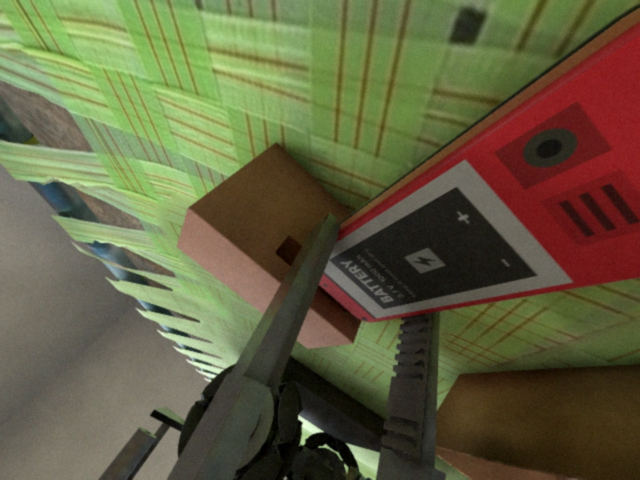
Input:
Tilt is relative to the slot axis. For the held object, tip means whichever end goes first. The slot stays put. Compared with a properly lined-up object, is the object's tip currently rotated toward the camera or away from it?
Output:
The tip is rotated 2° away from the camera.

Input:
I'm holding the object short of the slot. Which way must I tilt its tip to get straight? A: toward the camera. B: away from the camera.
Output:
A

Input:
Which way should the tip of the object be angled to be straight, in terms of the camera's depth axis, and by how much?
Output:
Toward the camera, 2°

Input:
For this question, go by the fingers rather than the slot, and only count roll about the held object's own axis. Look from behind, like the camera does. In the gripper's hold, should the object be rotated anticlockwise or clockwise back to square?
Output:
It should be rotated anticlockwise by 9 degrees.

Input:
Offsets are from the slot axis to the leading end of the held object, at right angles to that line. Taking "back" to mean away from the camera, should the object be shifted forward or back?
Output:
forward

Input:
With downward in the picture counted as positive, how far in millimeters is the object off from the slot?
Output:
+8 mm
